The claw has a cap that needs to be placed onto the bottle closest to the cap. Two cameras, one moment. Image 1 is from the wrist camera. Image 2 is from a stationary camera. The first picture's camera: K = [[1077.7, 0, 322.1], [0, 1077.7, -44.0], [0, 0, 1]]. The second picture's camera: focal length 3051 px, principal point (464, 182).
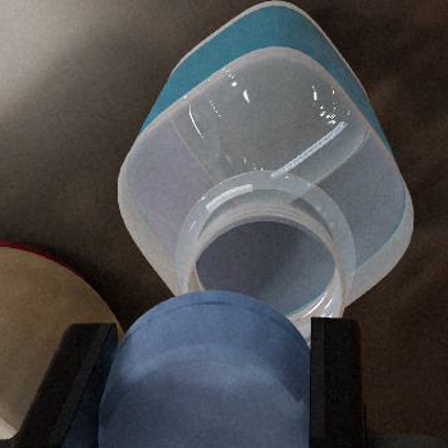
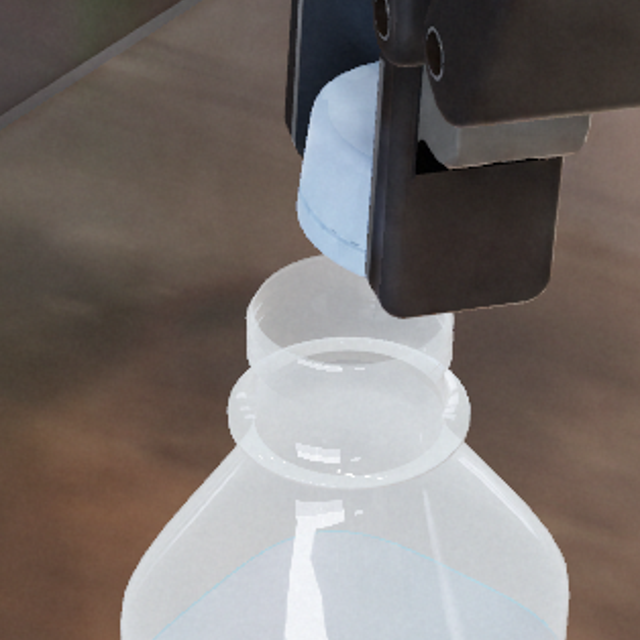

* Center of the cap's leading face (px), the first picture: (214, 385)
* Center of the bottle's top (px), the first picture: (264, 295)
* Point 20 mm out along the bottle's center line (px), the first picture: (263, 348)
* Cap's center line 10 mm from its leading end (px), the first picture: (208, 426)
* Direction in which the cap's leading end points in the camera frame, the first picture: [-0.02, -0.19, 0.98]
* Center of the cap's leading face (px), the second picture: (418, 223)
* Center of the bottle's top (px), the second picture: (350, 311)
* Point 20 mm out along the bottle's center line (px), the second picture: (351, 182)
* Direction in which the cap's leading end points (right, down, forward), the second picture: [-0.14, 0.83, 0.53]
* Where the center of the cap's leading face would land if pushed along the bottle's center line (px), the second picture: (415, 334)
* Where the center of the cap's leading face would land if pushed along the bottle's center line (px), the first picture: (220, 335)
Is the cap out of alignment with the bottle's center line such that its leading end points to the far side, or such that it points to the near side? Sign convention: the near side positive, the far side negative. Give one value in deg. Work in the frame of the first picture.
6
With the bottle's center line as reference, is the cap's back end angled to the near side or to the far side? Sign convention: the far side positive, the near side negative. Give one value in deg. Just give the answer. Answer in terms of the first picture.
6
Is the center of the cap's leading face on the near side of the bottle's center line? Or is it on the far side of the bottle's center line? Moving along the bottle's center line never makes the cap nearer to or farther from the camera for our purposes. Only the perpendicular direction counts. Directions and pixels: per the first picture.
Far side
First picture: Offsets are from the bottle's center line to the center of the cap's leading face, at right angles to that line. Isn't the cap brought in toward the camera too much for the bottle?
No
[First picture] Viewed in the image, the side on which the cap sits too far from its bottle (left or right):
Left
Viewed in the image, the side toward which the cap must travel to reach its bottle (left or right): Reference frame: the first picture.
Right
